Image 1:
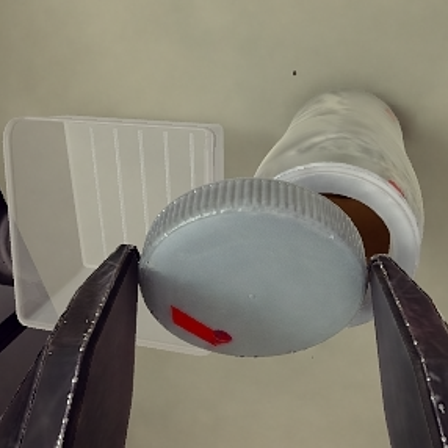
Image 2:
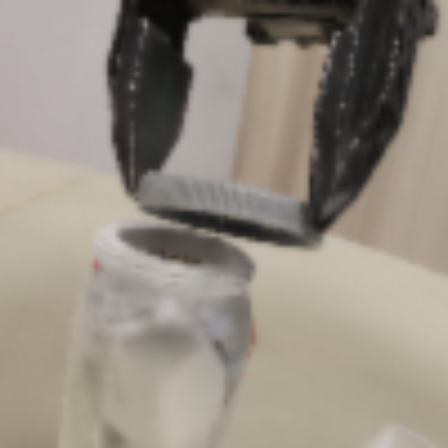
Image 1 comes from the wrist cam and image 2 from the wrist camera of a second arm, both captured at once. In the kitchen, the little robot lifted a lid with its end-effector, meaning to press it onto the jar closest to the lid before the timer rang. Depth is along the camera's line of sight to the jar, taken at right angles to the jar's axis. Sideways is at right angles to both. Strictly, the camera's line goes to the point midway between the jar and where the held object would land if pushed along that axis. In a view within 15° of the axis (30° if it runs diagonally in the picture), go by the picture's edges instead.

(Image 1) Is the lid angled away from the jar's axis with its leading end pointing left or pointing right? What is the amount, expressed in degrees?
Left, 14 deg
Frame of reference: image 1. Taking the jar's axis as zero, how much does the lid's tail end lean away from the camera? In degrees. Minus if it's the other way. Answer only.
+15
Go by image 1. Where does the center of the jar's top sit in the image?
(324, 256)
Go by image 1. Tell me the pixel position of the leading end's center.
(253, 264)
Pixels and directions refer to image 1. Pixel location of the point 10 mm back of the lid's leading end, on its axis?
(251, 298)
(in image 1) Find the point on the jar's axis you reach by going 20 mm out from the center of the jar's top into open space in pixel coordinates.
(316, 301)
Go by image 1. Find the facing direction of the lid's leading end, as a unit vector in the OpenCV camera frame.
[0.04, -0.62, 0.78]
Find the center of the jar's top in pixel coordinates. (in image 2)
(177, 243)
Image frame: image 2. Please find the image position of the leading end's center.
(229, 227)
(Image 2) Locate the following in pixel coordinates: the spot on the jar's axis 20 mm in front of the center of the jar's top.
(188, 177)
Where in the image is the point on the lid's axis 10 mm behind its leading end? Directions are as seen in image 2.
(234, 192)
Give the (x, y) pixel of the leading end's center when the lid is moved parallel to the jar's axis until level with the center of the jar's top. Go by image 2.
(222, 262)
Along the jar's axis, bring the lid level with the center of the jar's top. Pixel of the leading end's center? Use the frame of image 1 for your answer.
(262, 244)
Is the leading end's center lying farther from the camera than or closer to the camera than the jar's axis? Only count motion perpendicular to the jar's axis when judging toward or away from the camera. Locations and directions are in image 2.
Closer
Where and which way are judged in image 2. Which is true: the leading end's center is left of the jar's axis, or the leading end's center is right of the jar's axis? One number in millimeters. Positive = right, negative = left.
+13.2
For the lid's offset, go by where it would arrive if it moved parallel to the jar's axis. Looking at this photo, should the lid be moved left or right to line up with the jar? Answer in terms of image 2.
It should be moved left.
